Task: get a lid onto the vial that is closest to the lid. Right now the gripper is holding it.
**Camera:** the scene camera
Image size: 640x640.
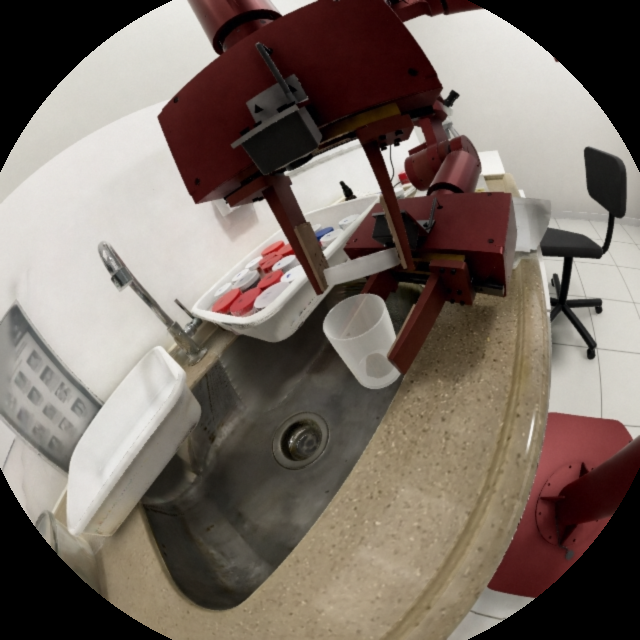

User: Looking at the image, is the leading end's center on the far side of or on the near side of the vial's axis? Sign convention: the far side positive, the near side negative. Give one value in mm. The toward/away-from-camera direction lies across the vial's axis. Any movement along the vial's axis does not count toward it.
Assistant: 7
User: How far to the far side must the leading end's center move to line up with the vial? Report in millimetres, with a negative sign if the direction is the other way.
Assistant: -7
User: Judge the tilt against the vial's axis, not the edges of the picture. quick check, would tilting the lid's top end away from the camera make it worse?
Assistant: yes
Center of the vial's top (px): (352, 314)
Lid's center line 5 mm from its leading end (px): (361, 264)
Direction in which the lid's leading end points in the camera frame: [0.33, 0.92, 0.20]
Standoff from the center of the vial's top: 18 mm
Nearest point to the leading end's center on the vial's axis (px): (340, 290)
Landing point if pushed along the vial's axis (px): (374, 298)
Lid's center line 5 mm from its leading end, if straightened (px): (361, 265)
